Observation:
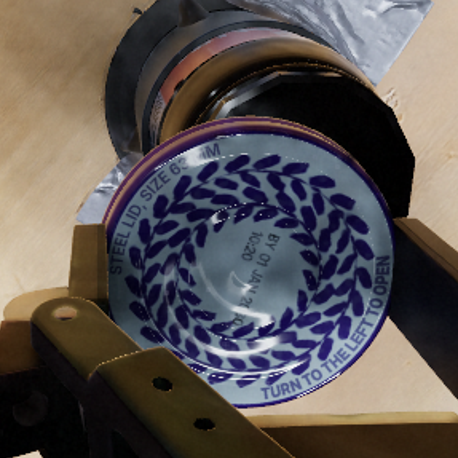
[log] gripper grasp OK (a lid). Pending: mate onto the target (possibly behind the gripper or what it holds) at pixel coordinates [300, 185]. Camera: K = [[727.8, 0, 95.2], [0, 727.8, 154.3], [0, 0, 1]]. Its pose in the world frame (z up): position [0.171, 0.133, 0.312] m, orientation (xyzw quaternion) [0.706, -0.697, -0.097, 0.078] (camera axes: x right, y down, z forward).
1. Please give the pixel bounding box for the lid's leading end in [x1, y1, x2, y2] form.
[96, 116, 389, 393]
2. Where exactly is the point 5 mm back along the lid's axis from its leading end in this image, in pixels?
(247, 269)
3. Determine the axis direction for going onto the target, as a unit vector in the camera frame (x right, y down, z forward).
[0.03, -0.25, 0.97]
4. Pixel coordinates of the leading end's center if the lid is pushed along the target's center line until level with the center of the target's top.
(224, 219)
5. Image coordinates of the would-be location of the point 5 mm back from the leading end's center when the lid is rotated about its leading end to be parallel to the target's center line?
(246, 269)
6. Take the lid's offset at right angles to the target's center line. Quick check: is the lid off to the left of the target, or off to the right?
It's off to the left.
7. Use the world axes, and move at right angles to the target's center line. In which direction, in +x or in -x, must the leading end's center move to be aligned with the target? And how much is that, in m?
+x, 0.010 m
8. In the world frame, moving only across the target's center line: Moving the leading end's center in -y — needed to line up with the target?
yes
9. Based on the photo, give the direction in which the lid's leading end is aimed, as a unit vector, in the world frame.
[-0.02, 0.04, -1.00]
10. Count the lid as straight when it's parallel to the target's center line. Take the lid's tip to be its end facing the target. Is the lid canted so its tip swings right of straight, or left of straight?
Left
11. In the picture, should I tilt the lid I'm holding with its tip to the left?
No
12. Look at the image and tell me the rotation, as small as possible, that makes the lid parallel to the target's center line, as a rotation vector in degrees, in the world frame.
[-2, -1, 0]
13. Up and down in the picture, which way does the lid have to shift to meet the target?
Up
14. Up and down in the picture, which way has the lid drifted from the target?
Down
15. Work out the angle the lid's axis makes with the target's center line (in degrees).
2.4 deg
